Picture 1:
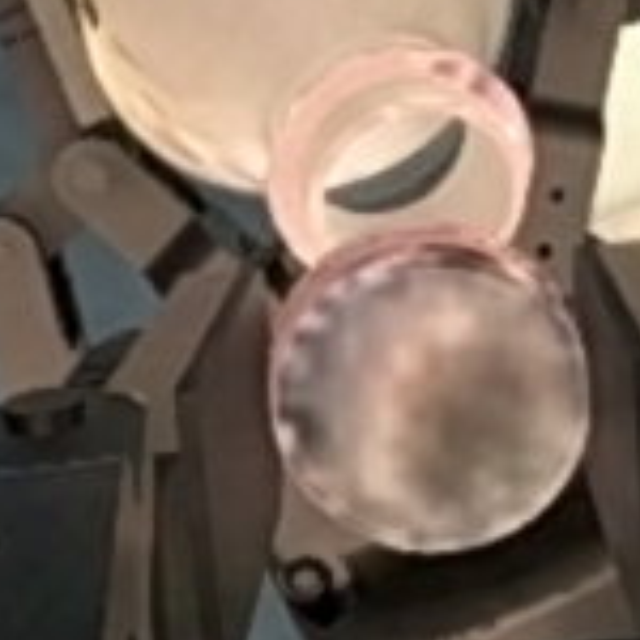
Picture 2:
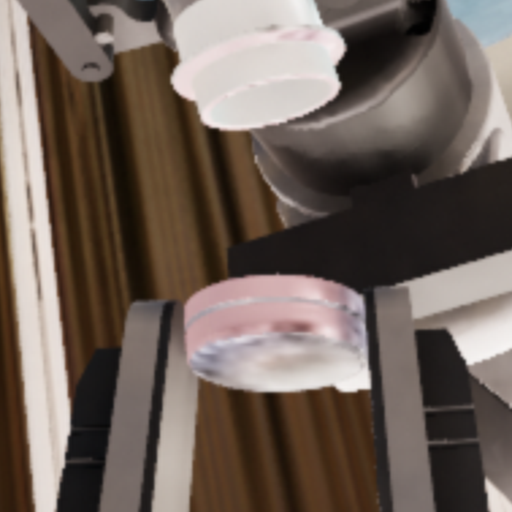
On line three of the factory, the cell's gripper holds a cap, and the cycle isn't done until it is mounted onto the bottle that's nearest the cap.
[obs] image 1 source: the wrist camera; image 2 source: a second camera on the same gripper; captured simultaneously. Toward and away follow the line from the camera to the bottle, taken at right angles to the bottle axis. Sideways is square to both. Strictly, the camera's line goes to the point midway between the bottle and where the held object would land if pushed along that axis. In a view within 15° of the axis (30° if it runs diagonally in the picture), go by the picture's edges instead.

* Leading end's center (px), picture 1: (425, 371)
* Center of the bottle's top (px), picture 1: (419, 202)
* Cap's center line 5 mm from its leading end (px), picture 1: (425, 390)
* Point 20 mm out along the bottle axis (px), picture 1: (463, 294)
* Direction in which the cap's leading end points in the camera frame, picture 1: [0.02, -0.17, 0.98]
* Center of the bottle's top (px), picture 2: (271, 104)
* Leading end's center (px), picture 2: (275, 310)
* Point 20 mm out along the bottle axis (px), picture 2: (299, 217)
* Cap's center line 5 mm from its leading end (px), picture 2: (275, 343)
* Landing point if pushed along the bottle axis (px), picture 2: (232, 112)
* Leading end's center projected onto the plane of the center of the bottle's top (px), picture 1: (357, 204)

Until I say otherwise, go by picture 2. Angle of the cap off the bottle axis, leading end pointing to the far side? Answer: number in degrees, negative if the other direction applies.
16

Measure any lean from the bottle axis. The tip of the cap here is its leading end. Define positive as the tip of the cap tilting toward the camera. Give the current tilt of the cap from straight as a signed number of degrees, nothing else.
-16

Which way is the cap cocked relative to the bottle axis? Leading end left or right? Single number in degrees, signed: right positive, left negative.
12

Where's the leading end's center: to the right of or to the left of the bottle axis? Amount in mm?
7.0 mm left

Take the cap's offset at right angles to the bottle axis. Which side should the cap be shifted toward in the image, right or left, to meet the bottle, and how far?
Right, 7.0 mm

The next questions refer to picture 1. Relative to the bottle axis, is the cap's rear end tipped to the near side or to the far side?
Near side

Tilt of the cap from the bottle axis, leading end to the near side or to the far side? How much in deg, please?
20° to the far side
